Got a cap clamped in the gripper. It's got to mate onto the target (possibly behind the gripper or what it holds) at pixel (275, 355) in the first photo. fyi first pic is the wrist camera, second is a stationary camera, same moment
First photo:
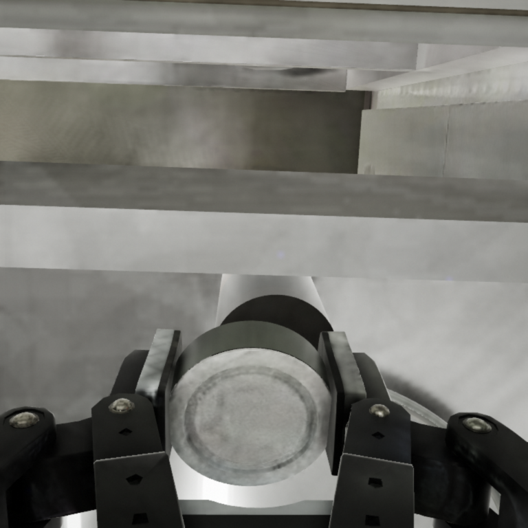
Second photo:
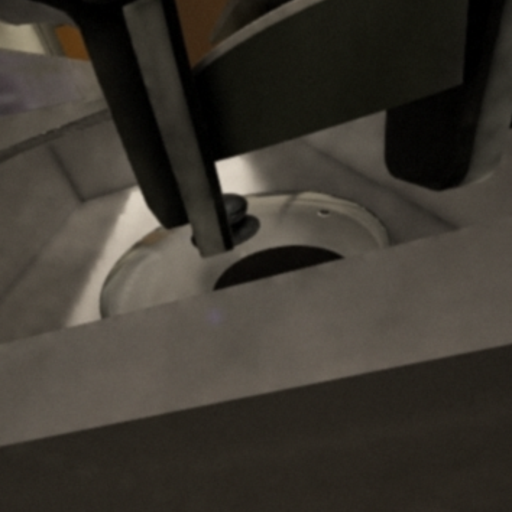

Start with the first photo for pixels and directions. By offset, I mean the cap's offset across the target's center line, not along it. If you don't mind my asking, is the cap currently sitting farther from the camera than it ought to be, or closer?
closer
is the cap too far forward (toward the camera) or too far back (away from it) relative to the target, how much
too far forward, 6.4 mm
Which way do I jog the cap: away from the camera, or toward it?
away
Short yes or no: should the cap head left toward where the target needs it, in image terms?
No
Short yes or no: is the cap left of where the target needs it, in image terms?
Yes
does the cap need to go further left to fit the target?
no
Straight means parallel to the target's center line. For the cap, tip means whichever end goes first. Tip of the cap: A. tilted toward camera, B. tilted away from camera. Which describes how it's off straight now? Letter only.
A
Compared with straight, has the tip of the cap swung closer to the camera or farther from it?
closer
